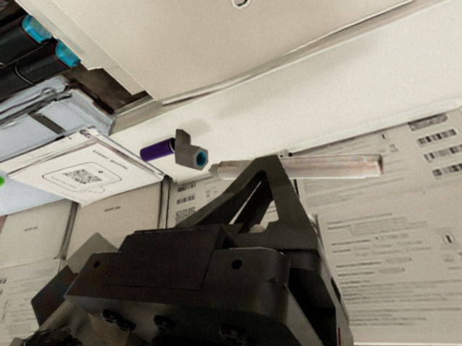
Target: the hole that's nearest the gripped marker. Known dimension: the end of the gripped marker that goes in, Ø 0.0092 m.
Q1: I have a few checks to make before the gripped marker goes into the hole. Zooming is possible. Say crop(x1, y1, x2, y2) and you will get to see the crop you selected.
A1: crop(150, 120, 250, 220)
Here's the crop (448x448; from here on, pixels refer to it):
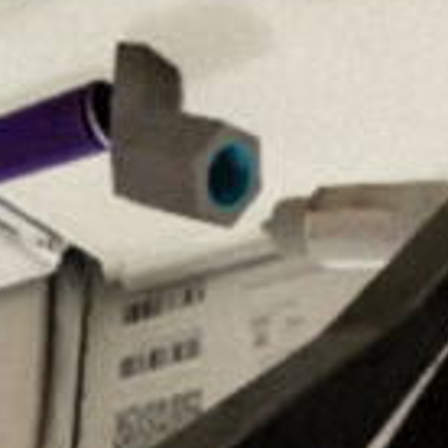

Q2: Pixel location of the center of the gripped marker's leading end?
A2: x=262, y=227

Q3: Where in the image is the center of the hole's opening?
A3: x=229, y=176

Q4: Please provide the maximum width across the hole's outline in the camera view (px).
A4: 64

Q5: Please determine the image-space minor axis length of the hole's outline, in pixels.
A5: 42

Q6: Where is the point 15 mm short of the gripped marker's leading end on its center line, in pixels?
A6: x=339, y=225

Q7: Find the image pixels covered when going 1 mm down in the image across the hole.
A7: 6.1

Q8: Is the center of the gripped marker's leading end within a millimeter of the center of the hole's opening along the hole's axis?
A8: no

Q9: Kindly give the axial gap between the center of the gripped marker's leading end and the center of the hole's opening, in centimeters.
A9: 1.1

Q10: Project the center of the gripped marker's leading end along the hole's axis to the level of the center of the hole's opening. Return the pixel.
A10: x=210, y=214

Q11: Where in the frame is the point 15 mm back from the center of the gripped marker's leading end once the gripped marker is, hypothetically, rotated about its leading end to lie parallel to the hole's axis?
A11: x=338, y=247

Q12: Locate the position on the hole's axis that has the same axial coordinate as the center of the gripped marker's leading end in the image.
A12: x=281, y=187

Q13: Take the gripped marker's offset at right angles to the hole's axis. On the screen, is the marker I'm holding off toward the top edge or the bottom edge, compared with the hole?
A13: bottom

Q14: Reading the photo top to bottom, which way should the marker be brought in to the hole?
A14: Toward the top

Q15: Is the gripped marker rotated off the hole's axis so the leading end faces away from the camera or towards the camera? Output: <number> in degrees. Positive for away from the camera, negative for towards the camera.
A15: 2.6

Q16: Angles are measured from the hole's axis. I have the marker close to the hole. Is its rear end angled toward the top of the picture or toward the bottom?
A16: Top

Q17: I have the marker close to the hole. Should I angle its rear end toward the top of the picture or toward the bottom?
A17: Bottom
